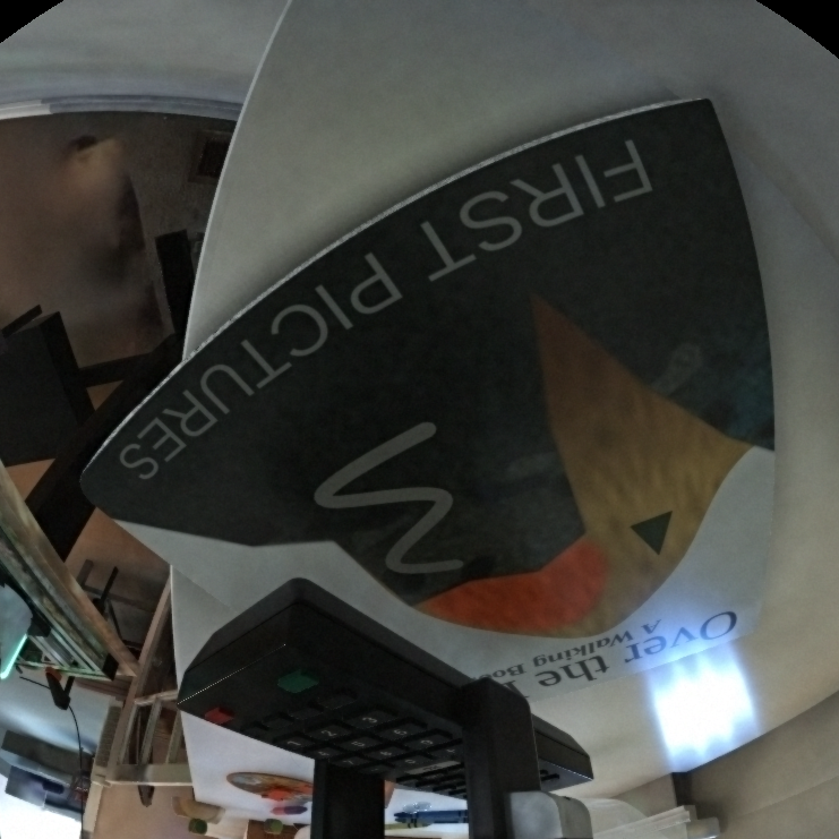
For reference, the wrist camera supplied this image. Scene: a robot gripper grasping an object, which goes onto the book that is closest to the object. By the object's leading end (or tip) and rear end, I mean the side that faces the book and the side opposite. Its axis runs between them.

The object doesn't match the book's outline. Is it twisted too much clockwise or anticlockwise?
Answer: anticlockwise

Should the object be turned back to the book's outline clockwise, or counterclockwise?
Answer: clockwise

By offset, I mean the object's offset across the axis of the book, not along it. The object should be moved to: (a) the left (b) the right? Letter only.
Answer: b

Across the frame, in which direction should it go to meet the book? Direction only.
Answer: right

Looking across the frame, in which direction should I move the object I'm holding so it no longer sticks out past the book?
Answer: To the right.

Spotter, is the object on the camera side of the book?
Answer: No

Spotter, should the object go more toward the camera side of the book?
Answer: Yes

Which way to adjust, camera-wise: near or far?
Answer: Near.
